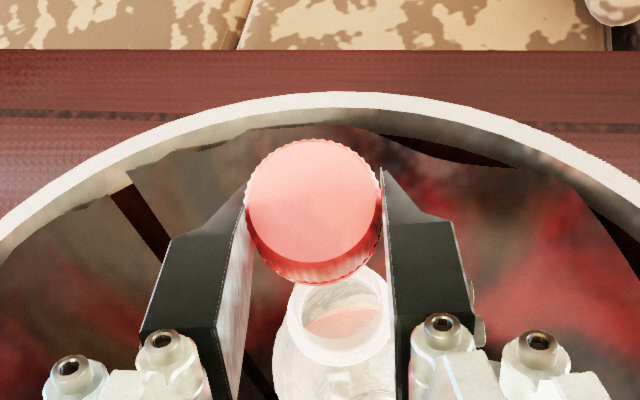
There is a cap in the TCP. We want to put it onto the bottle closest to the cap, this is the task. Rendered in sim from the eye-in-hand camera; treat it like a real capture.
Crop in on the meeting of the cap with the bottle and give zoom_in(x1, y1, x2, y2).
zoom_in(150, 60, 490, 400)
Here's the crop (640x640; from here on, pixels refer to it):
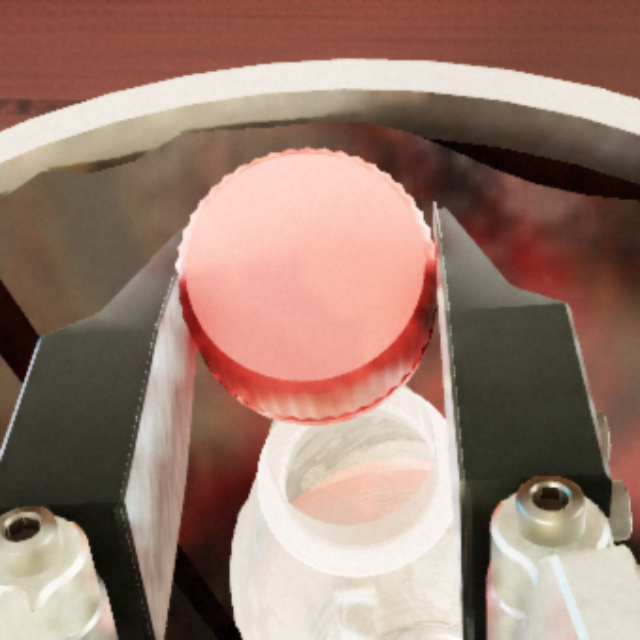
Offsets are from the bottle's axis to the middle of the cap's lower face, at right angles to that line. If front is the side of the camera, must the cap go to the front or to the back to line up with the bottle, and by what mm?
To the front, 3.8 mm.
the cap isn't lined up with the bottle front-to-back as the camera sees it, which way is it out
back, away from the camera
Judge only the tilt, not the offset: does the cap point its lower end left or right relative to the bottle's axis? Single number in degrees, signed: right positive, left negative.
-1
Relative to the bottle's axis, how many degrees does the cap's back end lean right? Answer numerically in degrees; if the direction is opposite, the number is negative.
+1
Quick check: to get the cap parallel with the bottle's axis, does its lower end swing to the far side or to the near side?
near side
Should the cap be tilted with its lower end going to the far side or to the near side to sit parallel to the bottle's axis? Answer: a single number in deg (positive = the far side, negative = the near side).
-15
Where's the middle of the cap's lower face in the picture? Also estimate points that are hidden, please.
(314, 307)
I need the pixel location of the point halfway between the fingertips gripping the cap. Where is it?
(311, 232)
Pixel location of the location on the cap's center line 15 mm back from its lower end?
(305, 270)
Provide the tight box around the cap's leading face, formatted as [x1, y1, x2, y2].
[195, 195, 434, 426]
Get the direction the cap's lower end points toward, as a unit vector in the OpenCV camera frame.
[0.06, 0.32, 0.95]
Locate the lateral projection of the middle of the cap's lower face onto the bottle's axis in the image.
(316, 333)
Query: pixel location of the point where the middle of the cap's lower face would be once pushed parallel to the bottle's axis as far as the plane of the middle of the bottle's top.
(355, 449)
